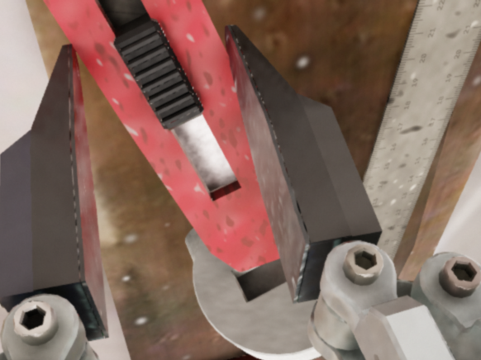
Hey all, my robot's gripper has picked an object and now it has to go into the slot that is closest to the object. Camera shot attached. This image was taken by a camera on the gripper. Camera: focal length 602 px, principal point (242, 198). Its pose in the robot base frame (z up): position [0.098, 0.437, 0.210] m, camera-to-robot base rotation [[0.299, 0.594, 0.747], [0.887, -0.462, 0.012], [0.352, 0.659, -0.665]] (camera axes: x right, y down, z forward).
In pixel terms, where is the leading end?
(271, 250)

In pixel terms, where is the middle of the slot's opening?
(277, 266)

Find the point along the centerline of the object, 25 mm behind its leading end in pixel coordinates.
(237, 187)

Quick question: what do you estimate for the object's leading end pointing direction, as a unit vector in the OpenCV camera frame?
[0.38, 0.70, 0.60]

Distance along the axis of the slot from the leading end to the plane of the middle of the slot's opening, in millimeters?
Hard to tell from nearly end-on: about 2 to 23 mm. A side view would help.

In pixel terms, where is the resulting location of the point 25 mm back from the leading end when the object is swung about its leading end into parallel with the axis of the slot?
(258, 223)

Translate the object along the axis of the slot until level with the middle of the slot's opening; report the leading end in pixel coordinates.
(278, 266)

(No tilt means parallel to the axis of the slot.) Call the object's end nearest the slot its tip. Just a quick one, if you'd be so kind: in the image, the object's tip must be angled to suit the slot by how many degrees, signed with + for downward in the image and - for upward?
-27°

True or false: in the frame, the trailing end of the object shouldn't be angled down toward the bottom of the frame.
False

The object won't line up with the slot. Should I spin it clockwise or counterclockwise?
Spin it 5° counterclockwise.

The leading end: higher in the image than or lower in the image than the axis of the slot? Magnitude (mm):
0.2 mm lower

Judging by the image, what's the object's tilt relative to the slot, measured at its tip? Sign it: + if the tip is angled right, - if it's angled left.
14°

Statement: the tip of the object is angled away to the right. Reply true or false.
true

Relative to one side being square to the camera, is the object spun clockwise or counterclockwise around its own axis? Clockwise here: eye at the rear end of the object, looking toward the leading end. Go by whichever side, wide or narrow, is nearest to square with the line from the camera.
Clockwise

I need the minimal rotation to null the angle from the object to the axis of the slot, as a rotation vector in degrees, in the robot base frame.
[0, 31, -1]

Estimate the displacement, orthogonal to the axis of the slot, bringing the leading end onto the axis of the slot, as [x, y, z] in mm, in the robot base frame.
[-0.1, -0.4, -0.3]
